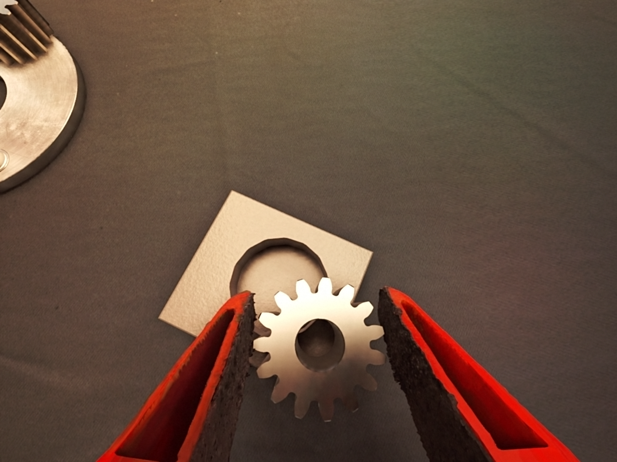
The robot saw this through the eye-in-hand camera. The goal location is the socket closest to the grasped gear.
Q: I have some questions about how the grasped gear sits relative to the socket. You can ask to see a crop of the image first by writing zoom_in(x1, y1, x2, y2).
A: zoom_in(90, 92, 460, 462)
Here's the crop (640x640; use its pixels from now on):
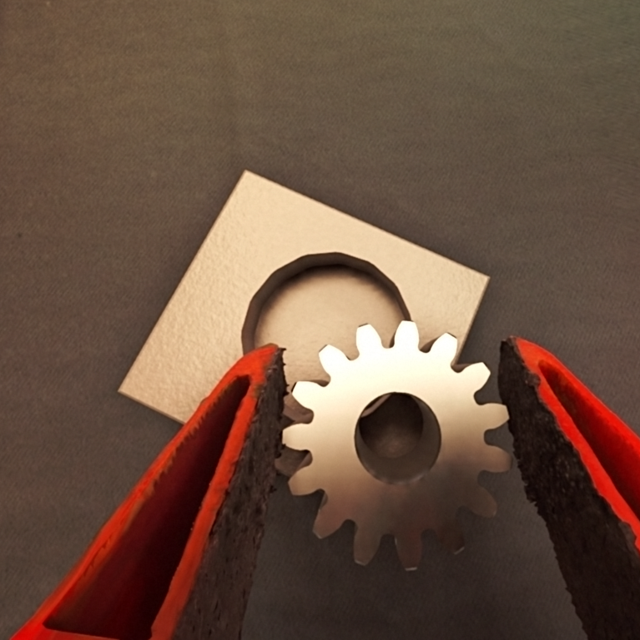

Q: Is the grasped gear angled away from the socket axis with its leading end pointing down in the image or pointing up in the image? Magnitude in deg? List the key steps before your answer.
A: Leading end at (390,422)
20 mm back along its center line: (396,433)
If it were straight, that would be at (396,433)
The difference has a component of 0.5 px up in the image
At about 5.57 px/mm, that's 0.5 / 5.57 = 0.1 mm
Its tail end leans asin(0.1 / 20) = 0° that way
Answer: 0°

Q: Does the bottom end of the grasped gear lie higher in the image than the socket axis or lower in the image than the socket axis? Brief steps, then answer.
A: Leading end at (390,422), socket at (327,334)
Gap along the axis ≈ 6.3 mm
Pushed straight in, it lands at (389,419)
Its miss has a component of 84.8 px down in the image
Scale that way ≈ 4.13 px/mm
Offset = 84.8 / 4.13 = 20.5 mm
Answer: Lower
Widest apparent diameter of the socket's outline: 175 px
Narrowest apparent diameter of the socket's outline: 168 px
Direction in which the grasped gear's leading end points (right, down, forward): [-0.02, 0.27, 0.96]
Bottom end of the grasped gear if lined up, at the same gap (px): (325,332)
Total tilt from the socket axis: 0°
